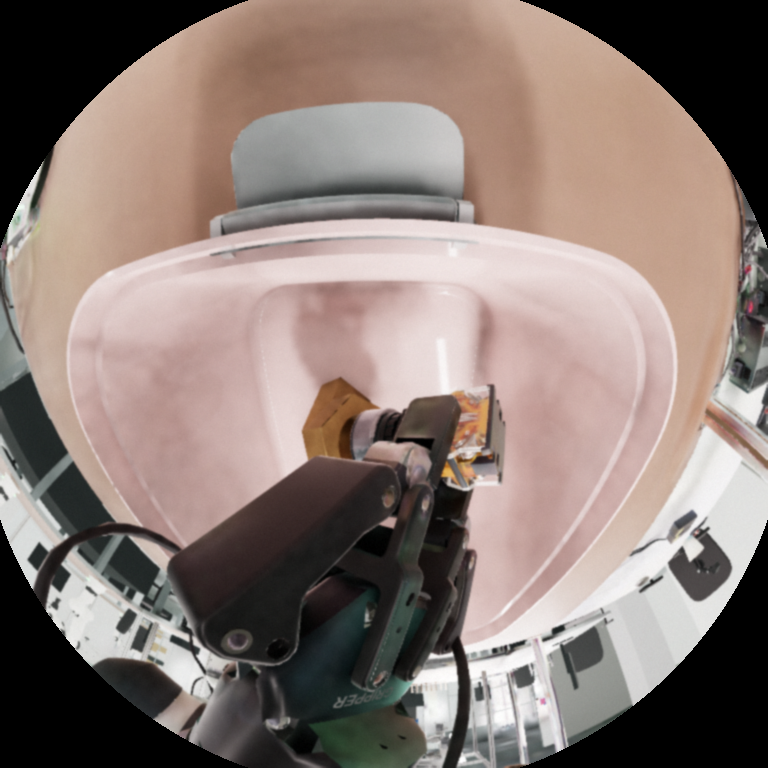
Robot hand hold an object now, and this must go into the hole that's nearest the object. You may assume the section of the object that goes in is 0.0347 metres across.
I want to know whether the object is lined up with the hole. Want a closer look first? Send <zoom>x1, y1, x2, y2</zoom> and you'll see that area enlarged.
<zoom>240, 280, 570, 610</zoom>
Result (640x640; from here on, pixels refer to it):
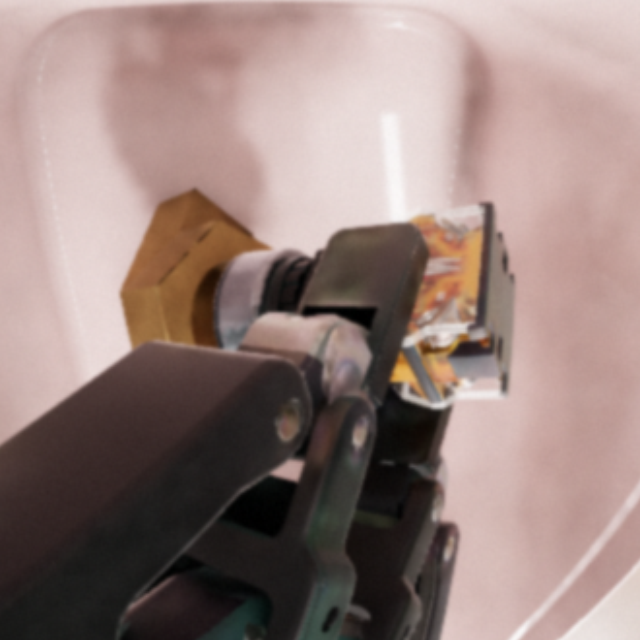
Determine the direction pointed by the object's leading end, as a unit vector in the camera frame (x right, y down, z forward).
[-0.83, 0.15, 0.53]
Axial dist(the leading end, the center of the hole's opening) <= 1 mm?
no
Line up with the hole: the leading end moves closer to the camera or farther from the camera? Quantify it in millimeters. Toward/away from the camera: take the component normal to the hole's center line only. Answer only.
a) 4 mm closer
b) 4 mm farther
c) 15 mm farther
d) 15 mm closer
c
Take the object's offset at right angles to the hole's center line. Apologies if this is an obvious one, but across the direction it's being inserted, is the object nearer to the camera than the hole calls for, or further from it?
nearer
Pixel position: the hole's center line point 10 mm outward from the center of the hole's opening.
(263, 318)
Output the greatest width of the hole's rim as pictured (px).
124
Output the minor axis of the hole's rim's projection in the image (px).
94
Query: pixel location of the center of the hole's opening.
(241, 320)
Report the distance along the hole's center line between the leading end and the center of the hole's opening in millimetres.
20 mm
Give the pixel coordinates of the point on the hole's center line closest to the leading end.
(287, 316)
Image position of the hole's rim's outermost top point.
(235, 259)
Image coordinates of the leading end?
(248, 317)
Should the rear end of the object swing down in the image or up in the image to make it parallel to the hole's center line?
up
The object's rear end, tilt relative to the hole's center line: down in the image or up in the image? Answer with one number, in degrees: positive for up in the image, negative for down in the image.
-3
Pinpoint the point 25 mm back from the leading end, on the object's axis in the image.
(331, 313)
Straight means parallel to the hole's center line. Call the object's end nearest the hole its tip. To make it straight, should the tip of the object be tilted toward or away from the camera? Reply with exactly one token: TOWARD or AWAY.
AWAY
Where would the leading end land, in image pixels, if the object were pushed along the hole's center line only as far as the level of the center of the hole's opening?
(203, 321)
